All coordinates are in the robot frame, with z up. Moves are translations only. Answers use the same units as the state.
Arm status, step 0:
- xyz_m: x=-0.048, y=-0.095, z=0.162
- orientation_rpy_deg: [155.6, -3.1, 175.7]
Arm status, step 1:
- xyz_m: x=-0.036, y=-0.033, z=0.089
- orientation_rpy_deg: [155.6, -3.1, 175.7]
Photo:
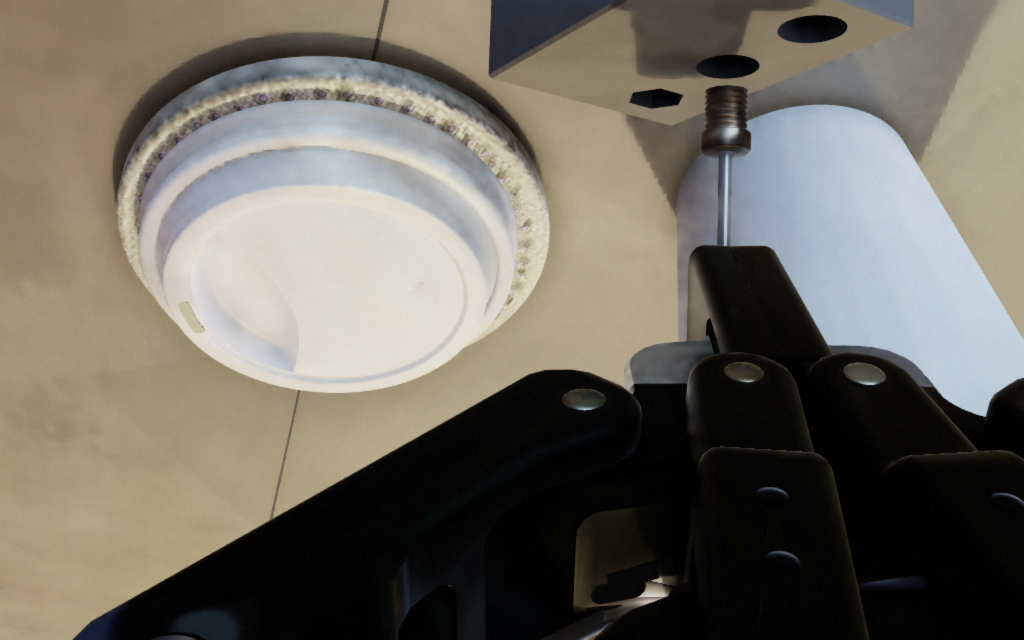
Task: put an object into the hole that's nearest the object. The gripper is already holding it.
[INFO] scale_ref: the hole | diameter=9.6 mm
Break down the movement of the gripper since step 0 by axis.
x=0.012, y=0.062, z=-0.073
